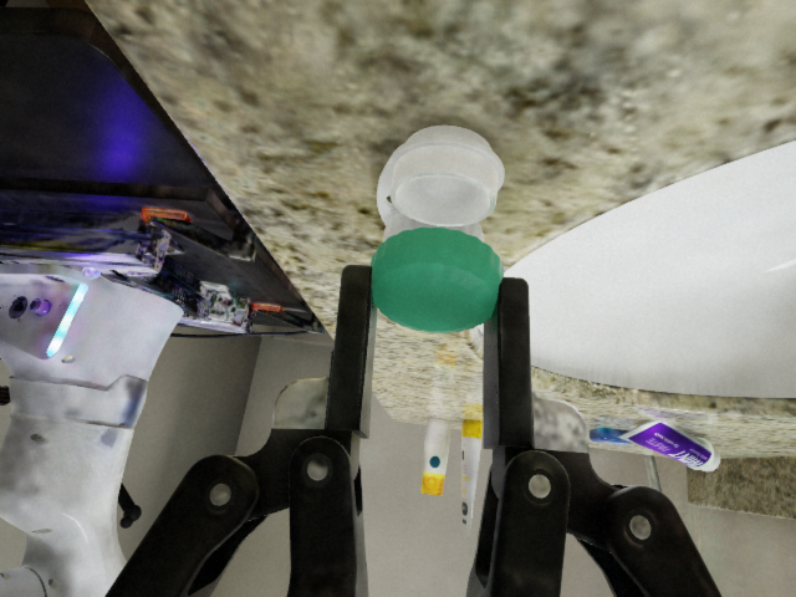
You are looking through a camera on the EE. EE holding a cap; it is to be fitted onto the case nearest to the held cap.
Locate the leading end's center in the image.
[436, 271]
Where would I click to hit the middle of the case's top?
[442, 202]
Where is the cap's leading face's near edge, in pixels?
[441, 226]
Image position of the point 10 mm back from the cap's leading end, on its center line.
[432, 305]
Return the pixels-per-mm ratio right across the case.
3.9
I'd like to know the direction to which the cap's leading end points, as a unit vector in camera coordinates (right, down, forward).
[0.13, -0.82, 0.56]
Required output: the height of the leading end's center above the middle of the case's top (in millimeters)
19.1 mm
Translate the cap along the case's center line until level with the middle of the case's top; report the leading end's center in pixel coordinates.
[444, 202]
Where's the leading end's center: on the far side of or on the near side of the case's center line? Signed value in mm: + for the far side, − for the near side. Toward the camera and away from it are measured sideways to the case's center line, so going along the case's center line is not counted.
-0.1
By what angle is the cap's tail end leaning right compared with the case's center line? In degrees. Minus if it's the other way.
1
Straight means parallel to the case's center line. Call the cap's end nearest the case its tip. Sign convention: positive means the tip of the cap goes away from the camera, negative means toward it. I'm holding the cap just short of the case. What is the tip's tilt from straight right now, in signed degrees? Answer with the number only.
15
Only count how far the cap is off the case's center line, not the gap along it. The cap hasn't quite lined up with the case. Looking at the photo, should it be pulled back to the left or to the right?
It should be pulled back to the left.
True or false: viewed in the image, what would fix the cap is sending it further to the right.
False
